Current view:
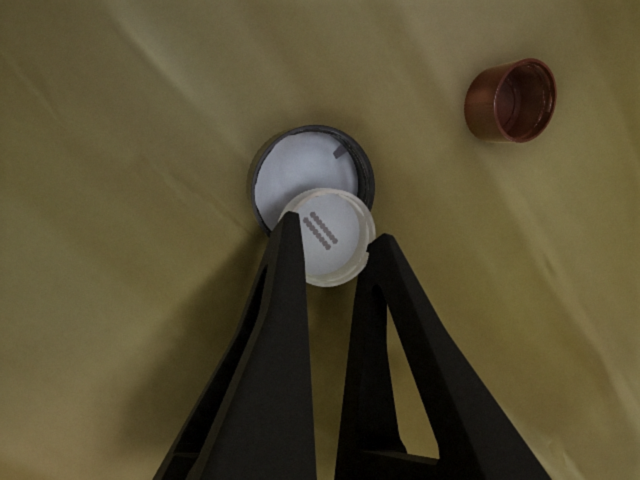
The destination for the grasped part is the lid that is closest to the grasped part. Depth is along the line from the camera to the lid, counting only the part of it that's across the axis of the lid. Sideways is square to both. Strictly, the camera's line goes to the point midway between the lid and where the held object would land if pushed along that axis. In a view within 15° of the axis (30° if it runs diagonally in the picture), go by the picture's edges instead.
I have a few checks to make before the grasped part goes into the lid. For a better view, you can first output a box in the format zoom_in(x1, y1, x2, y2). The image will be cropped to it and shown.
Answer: zoom_in(140, 80, 470, 410)
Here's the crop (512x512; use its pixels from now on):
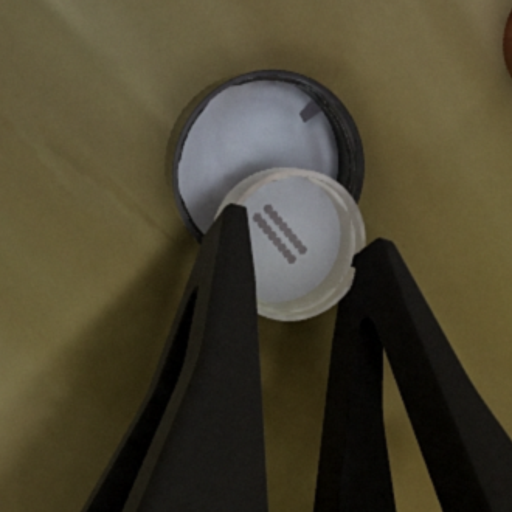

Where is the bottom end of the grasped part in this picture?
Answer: (279, 238)

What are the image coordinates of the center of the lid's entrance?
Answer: (273, 175)

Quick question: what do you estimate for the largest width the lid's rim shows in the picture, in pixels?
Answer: 193 px

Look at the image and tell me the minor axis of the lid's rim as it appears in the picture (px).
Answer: 180 px

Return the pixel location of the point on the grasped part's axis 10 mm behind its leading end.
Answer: (295, 246)

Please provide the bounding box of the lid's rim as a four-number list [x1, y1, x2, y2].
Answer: [177, 75, 360, 266]

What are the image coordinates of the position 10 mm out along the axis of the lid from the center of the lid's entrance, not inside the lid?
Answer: (289, 182)

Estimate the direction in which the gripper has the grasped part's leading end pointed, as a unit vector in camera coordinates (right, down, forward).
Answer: [-0.32, -0.18, 0.93]

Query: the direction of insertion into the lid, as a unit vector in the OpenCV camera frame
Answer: [-0.32, -0.26, 0.91]

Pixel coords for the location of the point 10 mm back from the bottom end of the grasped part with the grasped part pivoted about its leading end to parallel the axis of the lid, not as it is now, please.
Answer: (294, 250)

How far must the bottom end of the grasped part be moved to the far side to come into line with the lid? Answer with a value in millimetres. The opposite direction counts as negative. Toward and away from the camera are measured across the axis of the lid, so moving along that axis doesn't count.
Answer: -7

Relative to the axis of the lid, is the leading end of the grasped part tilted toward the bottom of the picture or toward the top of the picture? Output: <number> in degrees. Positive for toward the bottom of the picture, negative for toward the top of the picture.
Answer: +4

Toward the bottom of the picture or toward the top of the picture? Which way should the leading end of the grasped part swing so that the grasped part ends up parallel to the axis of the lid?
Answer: Up

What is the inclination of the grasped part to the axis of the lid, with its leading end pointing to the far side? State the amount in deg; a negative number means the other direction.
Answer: +3

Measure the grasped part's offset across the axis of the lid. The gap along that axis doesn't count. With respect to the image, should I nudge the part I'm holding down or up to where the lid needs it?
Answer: up

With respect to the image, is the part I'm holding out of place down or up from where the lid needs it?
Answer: down
